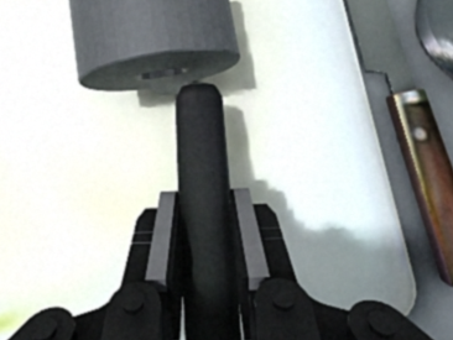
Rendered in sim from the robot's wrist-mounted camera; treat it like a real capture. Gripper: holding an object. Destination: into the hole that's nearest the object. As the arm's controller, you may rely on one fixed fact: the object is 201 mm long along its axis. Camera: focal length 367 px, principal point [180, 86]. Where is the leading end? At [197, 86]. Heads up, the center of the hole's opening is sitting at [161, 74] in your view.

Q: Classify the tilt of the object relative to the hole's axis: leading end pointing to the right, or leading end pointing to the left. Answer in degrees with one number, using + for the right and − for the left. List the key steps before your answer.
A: Leading end at [197, 86]
50 mm back along its center line: [206, 231]
If it were straight, that would be at [221, 226]
The difference has a component of 16.8 px to the left
At about 3.02 px/mm, that's 16.8 / 3.02 = 5.6 mm
Its back end leans asin(5.6 / 50) = 6° that way, so its leading end points to the right
So: 6
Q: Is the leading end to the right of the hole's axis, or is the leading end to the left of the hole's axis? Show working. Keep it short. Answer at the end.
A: Leading end at [197, 86], hole at [161, 74]
Gap along the axis ≈ 7.4 mm
Pushed straight in, it lands at [194, 66]
Its miss has a component of 34.2 px to the right
Scale that way ≈ 2.65 px/mm
Offset = 34.2 / 2.65 = 12.9 mm
So: Right
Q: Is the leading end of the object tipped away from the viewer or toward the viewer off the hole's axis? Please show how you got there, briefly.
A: If it were straight, the object would be seen about 81° from end-on
It's seen about 66° from end-on
Its back end leans 81 - 66 = 15° toward the viewer, so its leading end points away from the viewer
So: Away
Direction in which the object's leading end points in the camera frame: [-0.04, -0.91, 0.40]
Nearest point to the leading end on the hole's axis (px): [164, 93]
